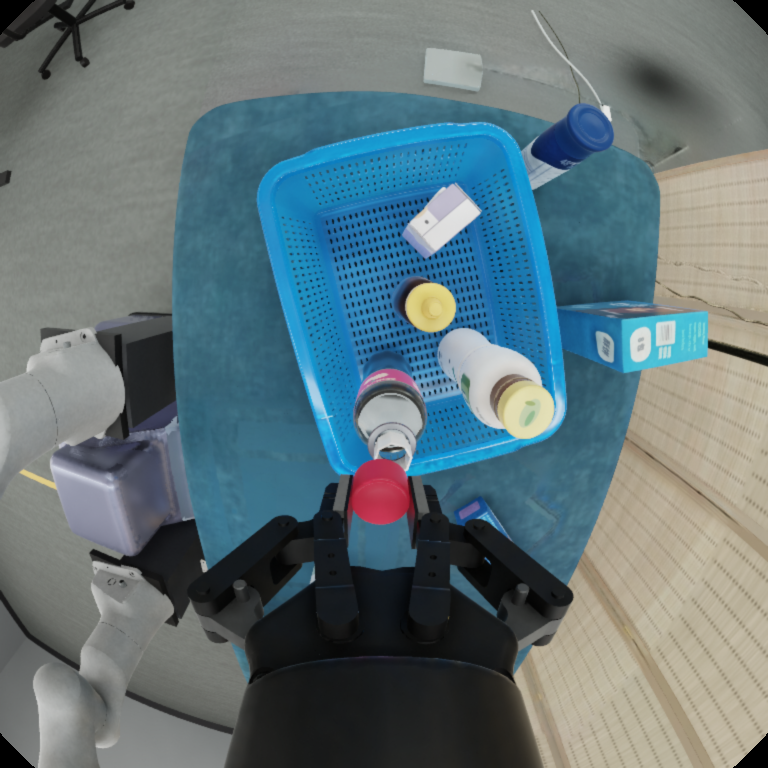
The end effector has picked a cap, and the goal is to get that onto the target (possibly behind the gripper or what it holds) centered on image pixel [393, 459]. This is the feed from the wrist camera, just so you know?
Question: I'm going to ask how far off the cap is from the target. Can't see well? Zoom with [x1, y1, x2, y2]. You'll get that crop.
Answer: [340, 410, 450, 520]
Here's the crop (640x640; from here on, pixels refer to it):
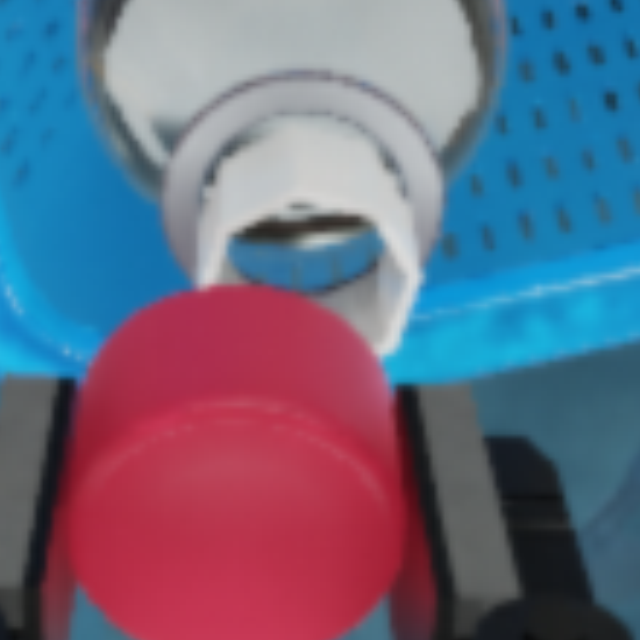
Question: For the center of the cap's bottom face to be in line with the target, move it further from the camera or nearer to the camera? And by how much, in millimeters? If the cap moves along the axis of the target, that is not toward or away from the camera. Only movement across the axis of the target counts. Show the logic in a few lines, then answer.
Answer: Leading end at [235, 419], target at [308, 289]
Gap along the axis ≈ 32.4 mm
Pushed straight on, it lands at [236, 266]
Its miss has a component of 25.3 px nearer to the camera
Scale that way ≈ 8.03 px/mm
Offset = 25.3 / 8.03 = 3.2 mm
Final answer: Further, 3.2 mm
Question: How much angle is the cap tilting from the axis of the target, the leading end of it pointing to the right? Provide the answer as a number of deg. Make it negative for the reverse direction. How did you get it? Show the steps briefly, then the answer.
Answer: Leading end at [235, 419]
20 mm back along its center line: [235, 544]
If it were straight, that would be at [235, 537]
The difference has a component of 0.6 px to the left
At about 11.5 px/mm, that's 0.6 / 11.5 = 0.1 mm
Its tail end leans asin(0.1 / 20) = 0° that way
Final answer: 0
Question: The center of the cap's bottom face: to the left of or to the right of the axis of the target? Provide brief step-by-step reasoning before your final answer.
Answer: Leading end at [235, 419], target at [308, 289]
Gap along the axis ≈ 32.4 mm
Pushed straight on, it lands at [236, 266]
Its miss has a component of 71.6 px to the left
Scale that way ≈ 9.12 px/mm
Offset = 71.6 / 9.12 = 7.9 mm
Final answer: Left
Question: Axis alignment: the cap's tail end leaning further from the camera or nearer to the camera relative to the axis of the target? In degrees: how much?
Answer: Further, 2°
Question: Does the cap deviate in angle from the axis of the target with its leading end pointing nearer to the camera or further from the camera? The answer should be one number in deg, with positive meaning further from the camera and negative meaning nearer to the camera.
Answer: -2
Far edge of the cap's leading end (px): [241, 544]
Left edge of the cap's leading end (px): [78, 423]
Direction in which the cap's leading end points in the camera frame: [-0.01, -0.30, 0.95]
